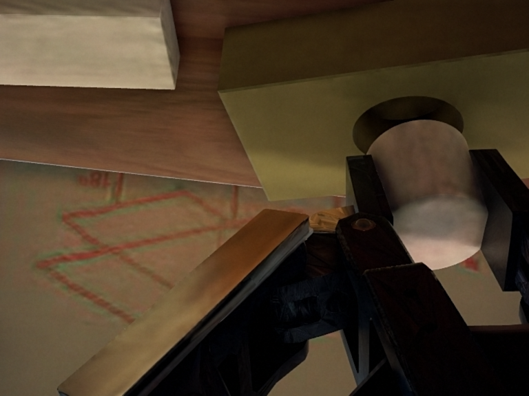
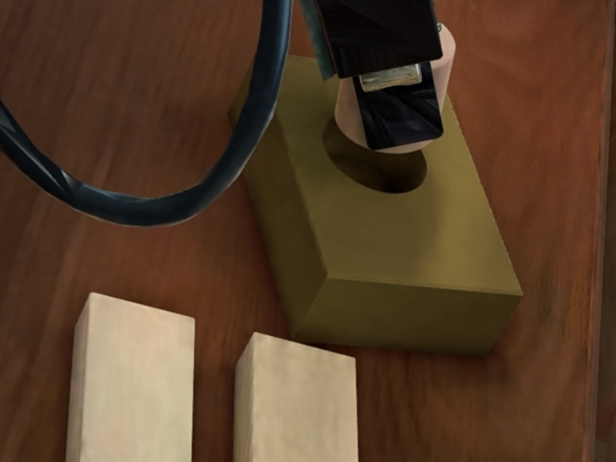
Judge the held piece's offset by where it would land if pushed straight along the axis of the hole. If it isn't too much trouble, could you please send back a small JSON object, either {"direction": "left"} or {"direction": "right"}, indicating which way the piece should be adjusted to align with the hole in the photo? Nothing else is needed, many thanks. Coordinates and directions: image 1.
{"direction": "left"}
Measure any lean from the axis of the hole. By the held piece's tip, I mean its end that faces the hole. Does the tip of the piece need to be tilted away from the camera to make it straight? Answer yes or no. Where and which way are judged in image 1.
no
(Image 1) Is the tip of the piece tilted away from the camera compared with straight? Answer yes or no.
yes
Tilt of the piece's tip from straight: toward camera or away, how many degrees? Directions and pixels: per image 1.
Away, 12°
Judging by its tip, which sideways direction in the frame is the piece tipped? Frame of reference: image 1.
Left
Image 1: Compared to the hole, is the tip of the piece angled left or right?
Left.
